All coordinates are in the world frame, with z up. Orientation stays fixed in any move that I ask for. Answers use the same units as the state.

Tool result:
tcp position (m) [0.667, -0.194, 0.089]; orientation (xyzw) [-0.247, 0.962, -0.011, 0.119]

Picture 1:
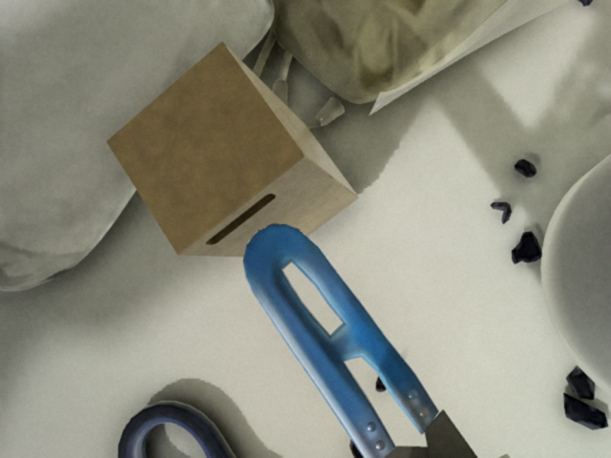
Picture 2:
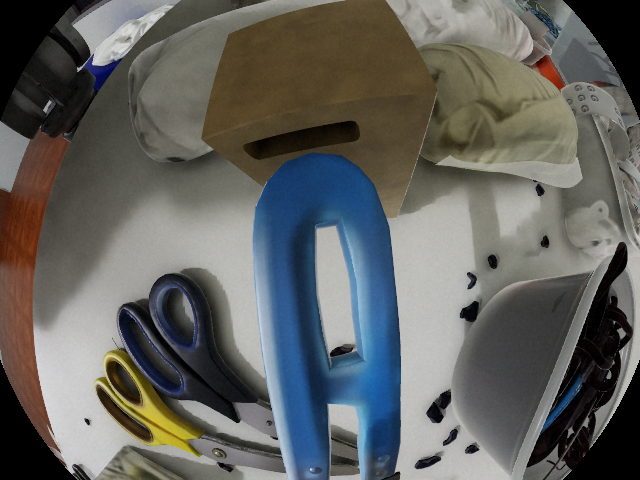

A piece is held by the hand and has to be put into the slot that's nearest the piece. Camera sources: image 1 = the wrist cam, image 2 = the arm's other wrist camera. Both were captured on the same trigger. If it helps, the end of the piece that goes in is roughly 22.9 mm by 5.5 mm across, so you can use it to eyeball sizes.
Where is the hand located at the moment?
[0.667, -0.194, 0.089]
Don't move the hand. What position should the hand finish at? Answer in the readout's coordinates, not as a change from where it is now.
[0.667, -0.194, 0.089]
